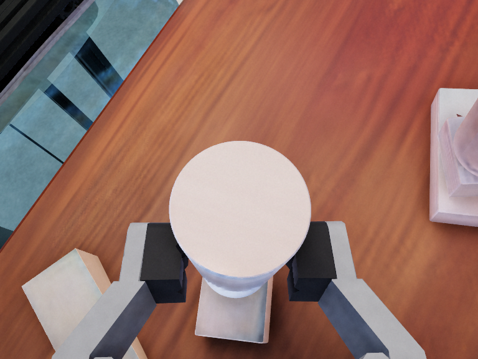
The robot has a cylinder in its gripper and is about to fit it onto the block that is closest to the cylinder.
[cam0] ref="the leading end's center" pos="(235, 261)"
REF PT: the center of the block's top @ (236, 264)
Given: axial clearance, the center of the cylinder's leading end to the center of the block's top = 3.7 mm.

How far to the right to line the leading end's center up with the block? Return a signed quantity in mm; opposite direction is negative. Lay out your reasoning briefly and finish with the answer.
Leading end at (235, 261), block at (236, 264)
Gap along the axis ≈ 3.7 mm
Pushed straight on, it lands at (237, 263)
Its miss has a component of 1.1 px to the right
Scale that way ≈ 2.25 px/mm
Offset = 1.1 / 2.25 = 0.5 mm
Answer: -0.5
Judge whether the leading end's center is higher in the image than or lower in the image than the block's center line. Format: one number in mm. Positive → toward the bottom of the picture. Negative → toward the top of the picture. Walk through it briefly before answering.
Leading end at (235, 261), block at (236, 264)
Gap along the axis ≈ 3.7 mm
Pushed straight on, it lands at (237, 263)
Its miss has a component of 1.1 px toward the top of the picture
Scale that way ≈ 2.32 px/mm
Offset = 1.1 / 2.32 = 0.5 mm
Answer: -0.5
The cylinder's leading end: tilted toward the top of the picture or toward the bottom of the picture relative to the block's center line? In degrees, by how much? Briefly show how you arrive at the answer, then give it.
Leading end at (235, 261)
50 mm back along its center line: (237, 239)
If it were straight, that would be at (202, 232)
The difference has a component of 8.3 px toward the bottom of the picture
At about 3.22 px/mm, that's 8.3 / 3.22 = 2.6 mm
Its back end leans asin(2.6 / 50) = 3° that way, so its leading end points toward the top of the picture
Answer: 3° up
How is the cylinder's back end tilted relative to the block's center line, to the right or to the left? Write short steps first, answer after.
Leading end at (235, 261)
50 mm back along its center line: (237, 239)
If it were straight, that would be at (202, 232)
The difference has a component of 34.5 px to the right
At about 3.18 px/mm, that's 34.5 / 3.18 = 10.8 mm
Its back end leans asin(10.8 / 50) = 12° that way, so its leading end points to the left
Answer: Right
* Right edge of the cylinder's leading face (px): (270, 261)
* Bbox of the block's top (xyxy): [193, 196, 275, 344]
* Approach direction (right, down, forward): [0.20, 0.38, 0.91]
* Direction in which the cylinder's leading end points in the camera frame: [-0.02, 0.34, 0.94]
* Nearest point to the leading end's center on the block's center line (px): (234, 262)
